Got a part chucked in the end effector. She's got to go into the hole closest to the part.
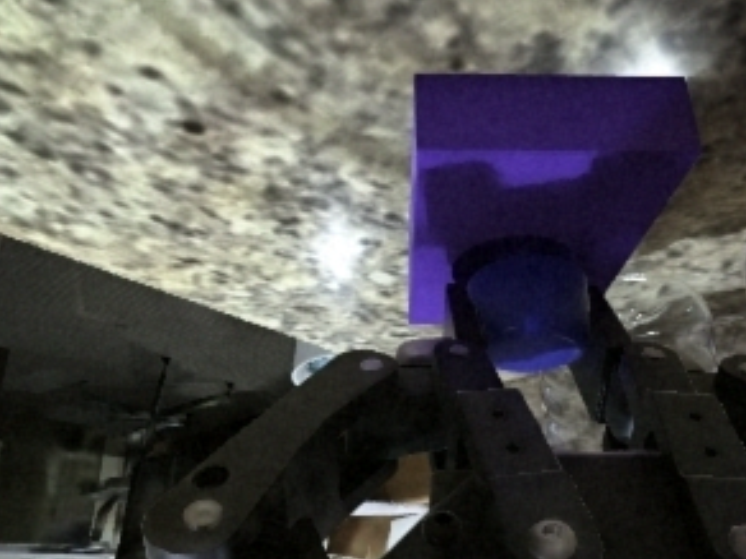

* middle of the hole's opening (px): (512, 268)
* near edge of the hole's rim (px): (508, 236)
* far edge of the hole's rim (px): (515, 296)
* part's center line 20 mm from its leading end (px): (530, 354)
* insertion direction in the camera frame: [-0.03, -0.93, 0.37]
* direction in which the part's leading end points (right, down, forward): [0.00, -0.91, 0.42]
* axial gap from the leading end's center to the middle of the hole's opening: 5 mm
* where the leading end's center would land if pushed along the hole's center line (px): (524, 270)
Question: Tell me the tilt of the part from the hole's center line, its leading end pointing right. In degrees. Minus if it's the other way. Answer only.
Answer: 1
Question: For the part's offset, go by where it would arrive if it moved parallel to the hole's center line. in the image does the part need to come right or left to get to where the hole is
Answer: left
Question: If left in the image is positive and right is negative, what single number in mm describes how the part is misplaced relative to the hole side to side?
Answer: -3 mm
